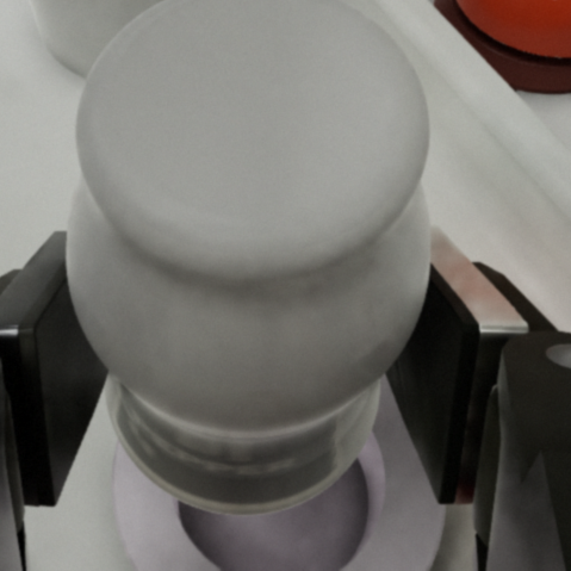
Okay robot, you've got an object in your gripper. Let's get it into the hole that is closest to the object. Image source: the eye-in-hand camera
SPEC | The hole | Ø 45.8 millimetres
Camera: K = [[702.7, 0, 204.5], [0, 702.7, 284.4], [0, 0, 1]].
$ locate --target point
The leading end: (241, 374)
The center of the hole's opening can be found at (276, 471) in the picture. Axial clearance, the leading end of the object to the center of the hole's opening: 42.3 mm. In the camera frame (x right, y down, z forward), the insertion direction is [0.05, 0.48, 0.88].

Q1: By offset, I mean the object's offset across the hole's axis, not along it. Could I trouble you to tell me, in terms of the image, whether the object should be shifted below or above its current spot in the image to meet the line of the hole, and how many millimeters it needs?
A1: Below, 6 mm
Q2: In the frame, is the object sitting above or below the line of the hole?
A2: Above
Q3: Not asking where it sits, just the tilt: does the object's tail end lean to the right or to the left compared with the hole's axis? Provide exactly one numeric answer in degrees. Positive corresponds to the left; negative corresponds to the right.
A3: -1
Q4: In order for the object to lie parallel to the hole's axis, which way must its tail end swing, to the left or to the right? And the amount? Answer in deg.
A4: left, 1°
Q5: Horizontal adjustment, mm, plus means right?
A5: 7 mm
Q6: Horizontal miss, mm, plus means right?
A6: -7 mm
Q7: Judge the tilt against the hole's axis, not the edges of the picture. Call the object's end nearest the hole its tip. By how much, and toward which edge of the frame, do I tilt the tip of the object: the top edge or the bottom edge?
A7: 4° toward the bottom edge
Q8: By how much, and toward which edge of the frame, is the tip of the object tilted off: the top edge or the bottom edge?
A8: 4° toward the top edge
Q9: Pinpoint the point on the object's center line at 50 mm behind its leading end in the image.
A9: (246, 223)
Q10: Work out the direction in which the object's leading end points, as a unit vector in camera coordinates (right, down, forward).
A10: [0.03, 0.42, 0.91]
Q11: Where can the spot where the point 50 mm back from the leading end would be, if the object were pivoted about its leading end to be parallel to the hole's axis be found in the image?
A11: (240, 197)
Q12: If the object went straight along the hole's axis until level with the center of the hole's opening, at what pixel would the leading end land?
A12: (241, 444)
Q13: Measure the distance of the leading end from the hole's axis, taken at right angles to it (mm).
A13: 9 mm
